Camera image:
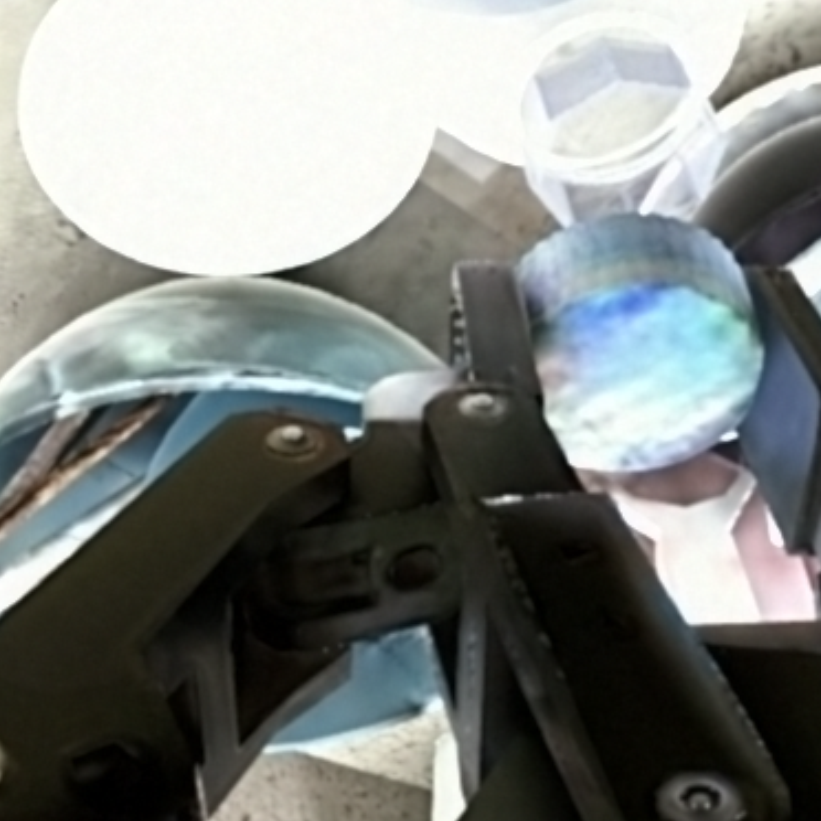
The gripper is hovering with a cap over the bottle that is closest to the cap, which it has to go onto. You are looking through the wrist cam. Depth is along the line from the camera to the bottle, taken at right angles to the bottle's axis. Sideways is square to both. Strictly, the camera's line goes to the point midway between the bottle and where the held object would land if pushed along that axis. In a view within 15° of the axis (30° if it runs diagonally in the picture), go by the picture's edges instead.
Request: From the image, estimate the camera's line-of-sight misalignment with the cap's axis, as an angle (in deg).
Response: 41

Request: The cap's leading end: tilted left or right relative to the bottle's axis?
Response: right

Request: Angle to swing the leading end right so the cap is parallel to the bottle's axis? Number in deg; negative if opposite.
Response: -4

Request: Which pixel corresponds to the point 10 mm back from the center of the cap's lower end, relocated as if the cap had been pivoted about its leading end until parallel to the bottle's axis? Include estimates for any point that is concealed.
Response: (639, 366)

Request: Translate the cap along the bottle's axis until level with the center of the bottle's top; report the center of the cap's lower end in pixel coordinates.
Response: (596, 229)

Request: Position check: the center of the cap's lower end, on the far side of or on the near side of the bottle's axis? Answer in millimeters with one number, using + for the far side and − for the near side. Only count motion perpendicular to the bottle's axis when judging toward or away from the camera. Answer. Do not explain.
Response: 9.6

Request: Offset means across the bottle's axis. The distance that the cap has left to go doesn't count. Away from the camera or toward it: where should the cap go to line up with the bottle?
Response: Toward it

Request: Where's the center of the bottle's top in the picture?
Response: (629, 162)

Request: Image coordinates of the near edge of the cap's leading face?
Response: (588, 215)

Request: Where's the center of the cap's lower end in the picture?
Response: (622, 311)

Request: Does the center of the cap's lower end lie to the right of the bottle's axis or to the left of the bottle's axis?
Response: left

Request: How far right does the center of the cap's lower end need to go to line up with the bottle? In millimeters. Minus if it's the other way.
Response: 7.4

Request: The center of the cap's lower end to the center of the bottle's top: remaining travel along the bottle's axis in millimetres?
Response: 16.7 mm

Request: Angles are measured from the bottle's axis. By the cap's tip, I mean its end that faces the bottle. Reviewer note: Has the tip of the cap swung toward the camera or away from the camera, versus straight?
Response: The tip has swung 6° away from the camera.

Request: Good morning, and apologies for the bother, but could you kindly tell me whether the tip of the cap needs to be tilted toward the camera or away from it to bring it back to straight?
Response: Toward

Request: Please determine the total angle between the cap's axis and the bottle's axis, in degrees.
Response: 7
